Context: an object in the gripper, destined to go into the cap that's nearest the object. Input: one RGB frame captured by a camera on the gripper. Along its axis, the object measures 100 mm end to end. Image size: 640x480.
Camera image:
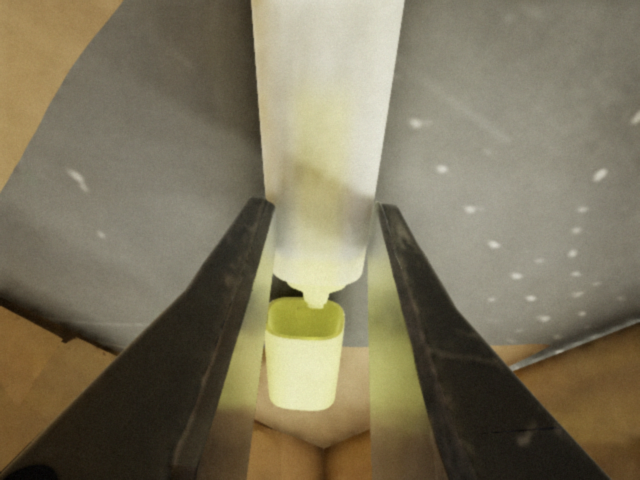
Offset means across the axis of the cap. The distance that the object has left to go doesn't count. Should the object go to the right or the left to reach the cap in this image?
The left

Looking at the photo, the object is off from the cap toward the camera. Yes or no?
No

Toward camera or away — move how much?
2.4 mm toward the camera.

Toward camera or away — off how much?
2.4 mm away from the camera.

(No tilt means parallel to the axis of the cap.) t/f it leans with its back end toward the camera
true

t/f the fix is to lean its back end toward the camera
false

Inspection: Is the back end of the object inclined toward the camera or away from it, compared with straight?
The back end is inclined 8.1° toward the camera.
